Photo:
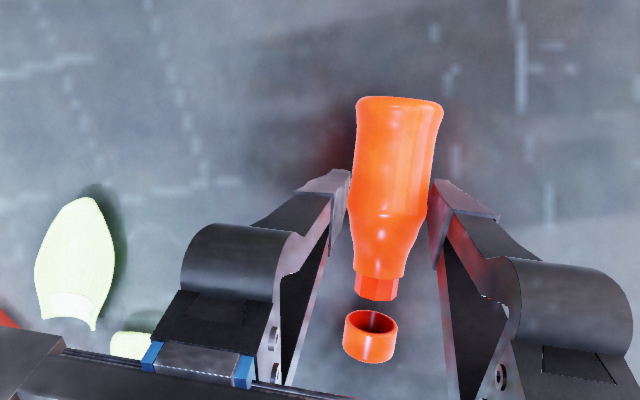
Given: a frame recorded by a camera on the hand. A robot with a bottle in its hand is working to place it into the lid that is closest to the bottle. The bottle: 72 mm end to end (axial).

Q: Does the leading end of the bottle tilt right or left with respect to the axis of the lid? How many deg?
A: 1° right

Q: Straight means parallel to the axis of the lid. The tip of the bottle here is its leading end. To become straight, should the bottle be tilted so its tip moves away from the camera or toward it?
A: It should be tilted so its tip moves away from the camera.

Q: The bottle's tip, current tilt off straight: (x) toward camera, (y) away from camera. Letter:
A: x

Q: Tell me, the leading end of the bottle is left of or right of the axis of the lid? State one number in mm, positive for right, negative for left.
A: -0.4

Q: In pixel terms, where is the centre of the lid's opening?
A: (371, 321)

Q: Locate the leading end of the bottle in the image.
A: (375, 293)

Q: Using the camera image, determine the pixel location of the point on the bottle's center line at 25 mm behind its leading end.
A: (383, 229)

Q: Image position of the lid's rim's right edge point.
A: (394, 326)

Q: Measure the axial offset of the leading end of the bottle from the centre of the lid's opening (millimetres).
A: 12.9

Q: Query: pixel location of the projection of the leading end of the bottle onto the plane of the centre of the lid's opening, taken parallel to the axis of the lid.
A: (370, 324)

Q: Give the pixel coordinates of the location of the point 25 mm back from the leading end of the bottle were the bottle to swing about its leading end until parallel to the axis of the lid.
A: (384, 229)
